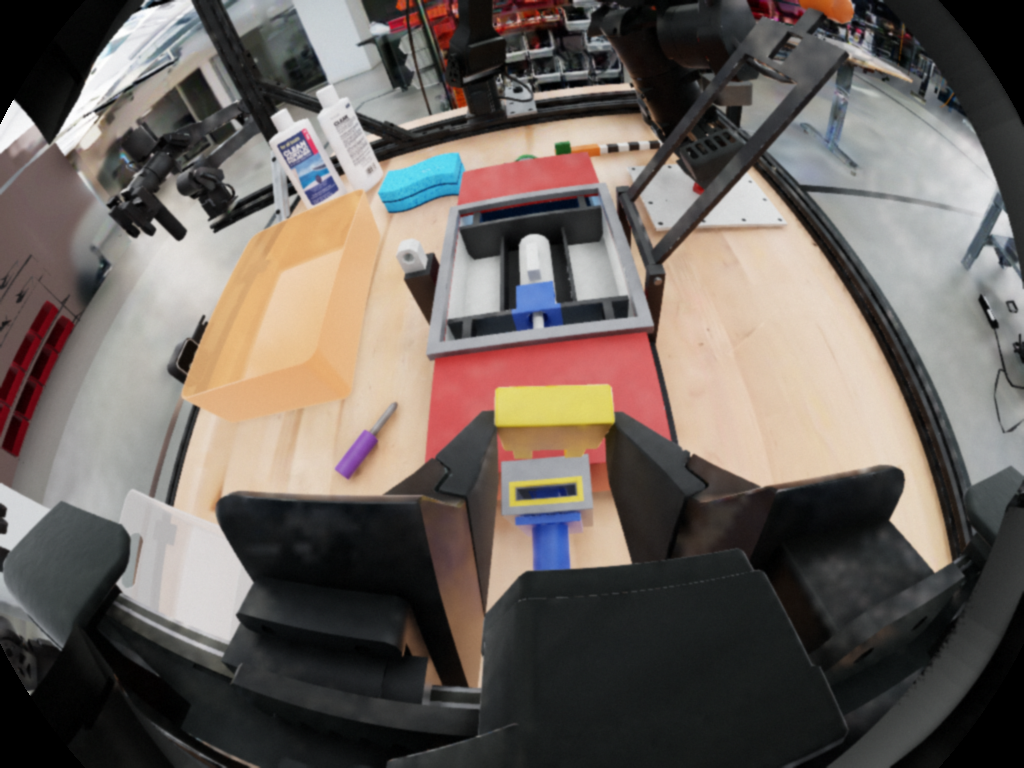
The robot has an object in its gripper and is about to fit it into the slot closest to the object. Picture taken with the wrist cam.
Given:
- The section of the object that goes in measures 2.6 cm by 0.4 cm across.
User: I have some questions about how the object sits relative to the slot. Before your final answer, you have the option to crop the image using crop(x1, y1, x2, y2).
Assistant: crop(430, 290, 670, 530)
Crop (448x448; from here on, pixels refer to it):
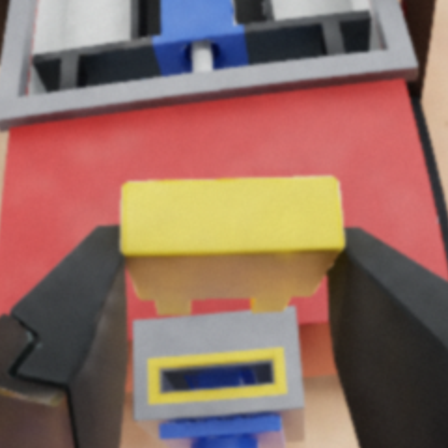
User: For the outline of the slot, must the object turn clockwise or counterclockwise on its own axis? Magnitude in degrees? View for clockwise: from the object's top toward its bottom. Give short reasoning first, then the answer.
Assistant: Across its bottom, its midline runs from [162, 309] to [277, 306]
Matched to the slot, that would run from [162, 311] to [277, 305]
So it's rolled about 2° clockwise
Final answer: 2° counterclockwise
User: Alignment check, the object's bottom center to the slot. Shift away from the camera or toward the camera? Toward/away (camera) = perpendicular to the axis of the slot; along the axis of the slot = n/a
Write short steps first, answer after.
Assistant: Bottom at [220, 308], slot at [216, 376]
Gap along the axis ≈ 29.7 mm
Pushed straight in, it lands at [234, 350]
Its miss has a component of 18.0 px away from the camera
Scale that way ≈ 3.82 px/mm
Offset = 18.0 / 3.82 = 4.7 mm
Final answer: toward
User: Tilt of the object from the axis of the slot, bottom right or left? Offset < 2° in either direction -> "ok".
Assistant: left
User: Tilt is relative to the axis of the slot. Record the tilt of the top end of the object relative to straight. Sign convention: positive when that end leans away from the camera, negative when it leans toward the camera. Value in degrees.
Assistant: -11°
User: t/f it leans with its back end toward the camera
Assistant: true
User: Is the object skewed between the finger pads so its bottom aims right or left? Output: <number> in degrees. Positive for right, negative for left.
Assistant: +1
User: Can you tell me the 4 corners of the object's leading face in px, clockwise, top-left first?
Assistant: [162, 303], [277, 300], [278, 312], [162, 315]
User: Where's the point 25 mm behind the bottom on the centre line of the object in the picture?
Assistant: [224, 280]
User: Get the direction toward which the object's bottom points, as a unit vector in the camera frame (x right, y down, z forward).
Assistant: [0.06, 0.38, 0.92]
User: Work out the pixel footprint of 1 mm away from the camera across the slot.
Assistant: 3.8
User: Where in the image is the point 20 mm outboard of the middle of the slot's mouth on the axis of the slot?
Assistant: [205, 352]
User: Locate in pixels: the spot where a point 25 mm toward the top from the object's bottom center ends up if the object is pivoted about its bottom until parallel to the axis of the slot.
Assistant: [204, 260]
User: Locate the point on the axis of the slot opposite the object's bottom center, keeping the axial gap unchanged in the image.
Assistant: [199, 338]
